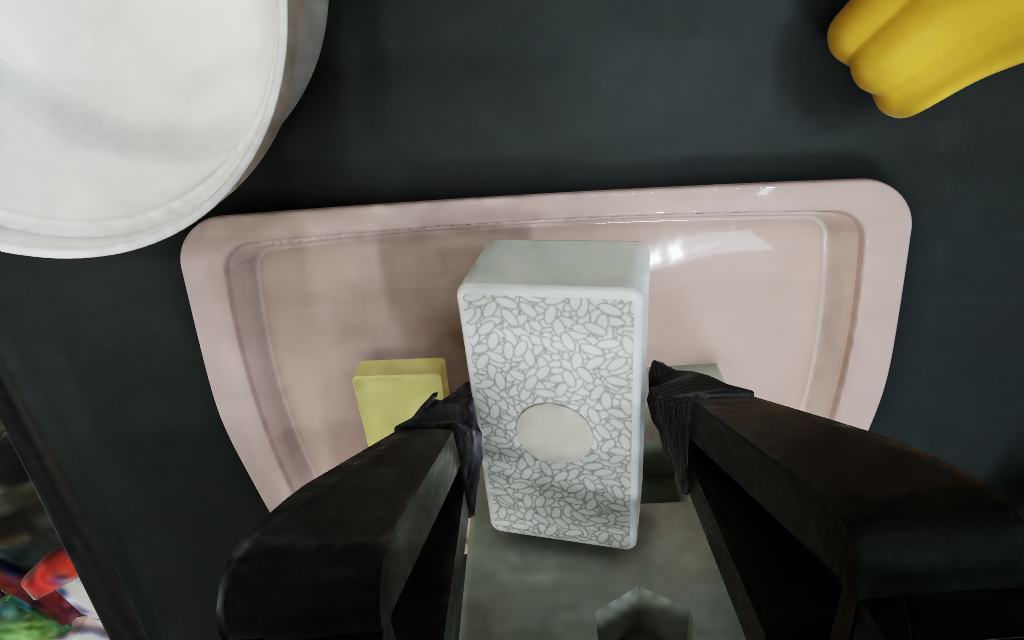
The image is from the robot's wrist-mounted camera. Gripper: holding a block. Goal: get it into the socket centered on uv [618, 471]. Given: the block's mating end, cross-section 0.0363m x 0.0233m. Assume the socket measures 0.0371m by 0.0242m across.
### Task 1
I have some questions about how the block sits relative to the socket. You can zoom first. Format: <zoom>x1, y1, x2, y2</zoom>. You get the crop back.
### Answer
<zoom>300, 30, 910, 640</zoom>
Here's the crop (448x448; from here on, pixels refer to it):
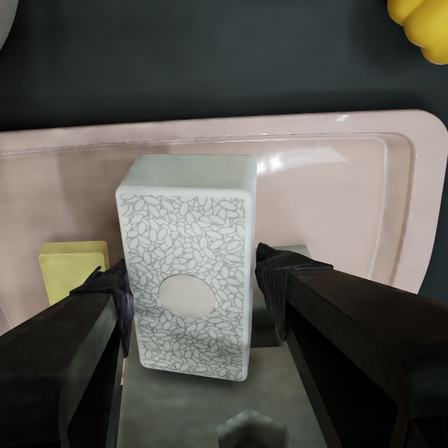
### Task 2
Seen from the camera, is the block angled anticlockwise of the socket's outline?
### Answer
No
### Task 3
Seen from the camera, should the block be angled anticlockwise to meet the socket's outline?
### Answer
Yes
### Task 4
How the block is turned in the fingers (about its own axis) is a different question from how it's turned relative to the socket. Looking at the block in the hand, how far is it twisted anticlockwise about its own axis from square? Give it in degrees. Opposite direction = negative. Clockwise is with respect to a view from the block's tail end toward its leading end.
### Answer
-15
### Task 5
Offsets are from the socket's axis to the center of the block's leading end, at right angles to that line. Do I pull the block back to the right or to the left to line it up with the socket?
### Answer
right
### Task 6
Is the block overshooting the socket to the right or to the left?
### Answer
left
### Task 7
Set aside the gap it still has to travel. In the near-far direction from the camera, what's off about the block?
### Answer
It's too near the camera.
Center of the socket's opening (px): (233, 324)
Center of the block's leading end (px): (198, 350)
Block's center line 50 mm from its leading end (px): (190, 233)
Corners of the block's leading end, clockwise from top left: (157, 321), (250, 331), (245, 384), (142, 370)
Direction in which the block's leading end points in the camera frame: [0.09, 0.85, 0.51]
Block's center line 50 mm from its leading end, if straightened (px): (191, 233)
